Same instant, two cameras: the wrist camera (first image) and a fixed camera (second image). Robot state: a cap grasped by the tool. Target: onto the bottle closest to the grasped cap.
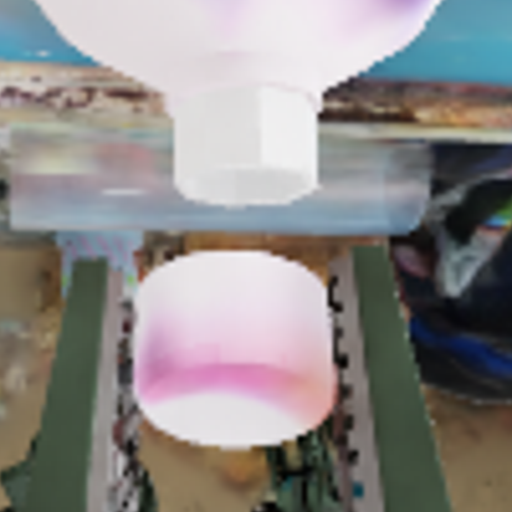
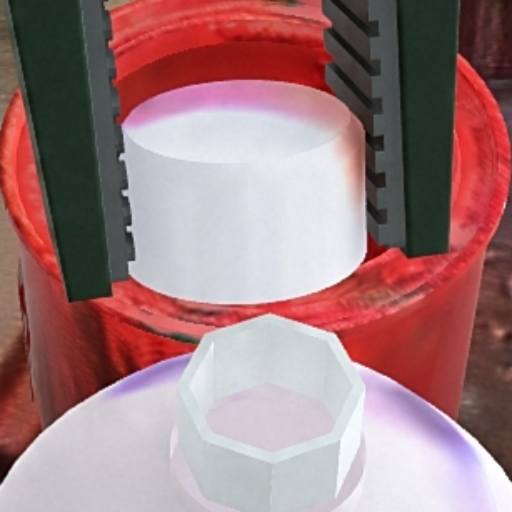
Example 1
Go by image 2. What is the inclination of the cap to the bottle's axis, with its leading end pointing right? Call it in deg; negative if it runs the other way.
+4.0
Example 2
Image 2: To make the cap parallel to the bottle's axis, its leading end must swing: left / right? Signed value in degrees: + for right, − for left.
-4.0
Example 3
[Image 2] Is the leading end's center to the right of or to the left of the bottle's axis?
Left
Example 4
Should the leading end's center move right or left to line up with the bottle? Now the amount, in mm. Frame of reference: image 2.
Right, 3 mm
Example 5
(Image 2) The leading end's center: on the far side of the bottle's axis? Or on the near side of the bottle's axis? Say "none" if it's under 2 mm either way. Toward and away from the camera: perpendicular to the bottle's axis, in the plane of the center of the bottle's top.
Far side
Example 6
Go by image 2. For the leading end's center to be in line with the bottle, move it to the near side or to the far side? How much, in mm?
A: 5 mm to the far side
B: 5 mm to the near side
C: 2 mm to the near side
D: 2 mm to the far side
B
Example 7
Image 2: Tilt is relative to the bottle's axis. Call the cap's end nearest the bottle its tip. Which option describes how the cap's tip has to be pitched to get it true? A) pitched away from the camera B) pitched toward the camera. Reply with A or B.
A
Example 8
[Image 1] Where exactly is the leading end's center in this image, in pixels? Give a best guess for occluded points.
(232, 304)
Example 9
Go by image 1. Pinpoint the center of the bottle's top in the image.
(246, 185)
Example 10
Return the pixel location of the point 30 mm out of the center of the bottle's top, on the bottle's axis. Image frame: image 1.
(251, 386)
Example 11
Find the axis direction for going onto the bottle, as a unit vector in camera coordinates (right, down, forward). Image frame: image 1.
[-0.01, -0.93, 0.37]
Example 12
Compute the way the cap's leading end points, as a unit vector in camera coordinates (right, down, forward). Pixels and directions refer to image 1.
[0.00, -0.73, 0.69]
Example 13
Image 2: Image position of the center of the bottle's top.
(270, 385)
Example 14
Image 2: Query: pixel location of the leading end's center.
(244, 248)
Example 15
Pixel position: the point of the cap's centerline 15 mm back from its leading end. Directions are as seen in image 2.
(237, 127)
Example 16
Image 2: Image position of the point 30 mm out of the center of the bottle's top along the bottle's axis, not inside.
(276, 215)
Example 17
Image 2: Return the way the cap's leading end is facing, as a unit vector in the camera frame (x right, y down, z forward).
[0.04, 0.89, 0.46]
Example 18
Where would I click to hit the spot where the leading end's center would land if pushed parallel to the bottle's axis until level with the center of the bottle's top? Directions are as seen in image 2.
(242, 354)
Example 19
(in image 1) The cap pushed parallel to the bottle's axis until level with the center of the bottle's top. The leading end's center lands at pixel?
(230, 175)
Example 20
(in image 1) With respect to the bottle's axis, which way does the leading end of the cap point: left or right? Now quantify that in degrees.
Left, 0.5°
